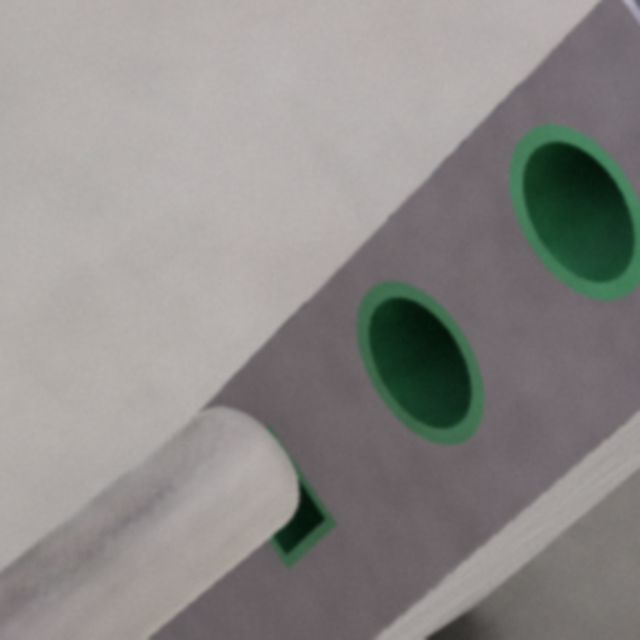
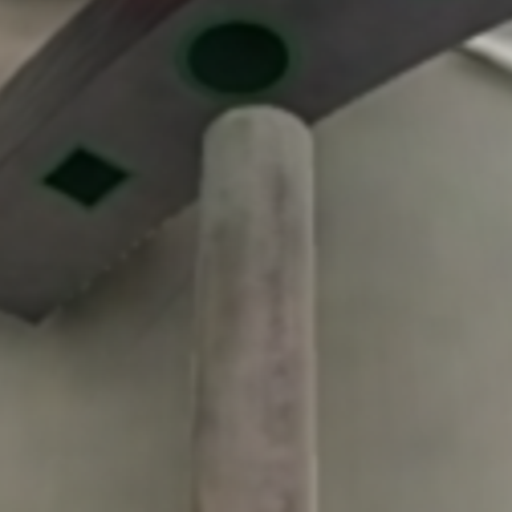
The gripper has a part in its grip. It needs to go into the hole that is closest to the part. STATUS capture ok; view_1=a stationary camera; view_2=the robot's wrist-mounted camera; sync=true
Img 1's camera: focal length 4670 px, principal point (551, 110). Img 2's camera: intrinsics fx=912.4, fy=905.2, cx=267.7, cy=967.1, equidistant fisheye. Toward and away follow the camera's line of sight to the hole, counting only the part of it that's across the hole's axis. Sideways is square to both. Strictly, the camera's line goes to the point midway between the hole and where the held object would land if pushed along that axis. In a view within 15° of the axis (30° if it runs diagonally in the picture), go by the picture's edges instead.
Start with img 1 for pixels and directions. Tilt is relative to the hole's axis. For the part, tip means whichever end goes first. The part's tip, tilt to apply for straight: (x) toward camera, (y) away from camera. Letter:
y
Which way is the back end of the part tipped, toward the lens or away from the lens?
Away from the lens
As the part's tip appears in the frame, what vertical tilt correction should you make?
Tip tilted down
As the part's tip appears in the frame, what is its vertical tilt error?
Tip tilted up
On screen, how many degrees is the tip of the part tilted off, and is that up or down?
8°, up
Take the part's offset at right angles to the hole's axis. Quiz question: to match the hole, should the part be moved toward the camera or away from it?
Away from it
